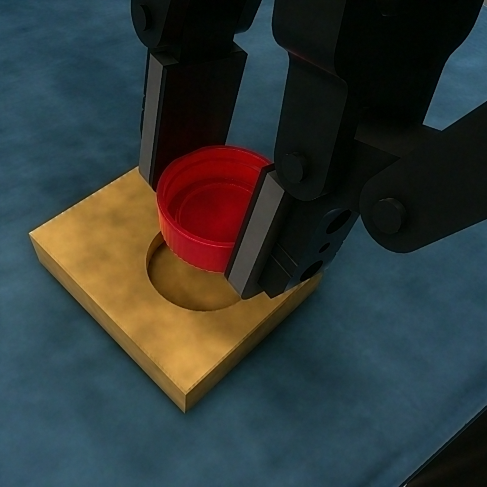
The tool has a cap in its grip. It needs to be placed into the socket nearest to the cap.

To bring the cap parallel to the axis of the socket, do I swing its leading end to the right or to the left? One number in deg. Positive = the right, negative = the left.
0

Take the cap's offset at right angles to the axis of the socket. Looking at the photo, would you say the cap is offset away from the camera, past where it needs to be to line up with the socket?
No

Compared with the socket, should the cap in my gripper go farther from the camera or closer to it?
It should go farther from the camera.
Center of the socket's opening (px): (203, 260)
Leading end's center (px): (222, 223)
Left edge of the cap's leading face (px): (160, 217)
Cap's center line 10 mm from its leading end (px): (224, 198)
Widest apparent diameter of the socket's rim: 114 px
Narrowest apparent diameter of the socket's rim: 95 px
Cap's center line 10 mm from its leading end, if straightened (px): (224, 198)
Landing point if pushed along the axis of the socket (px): (215, 282)
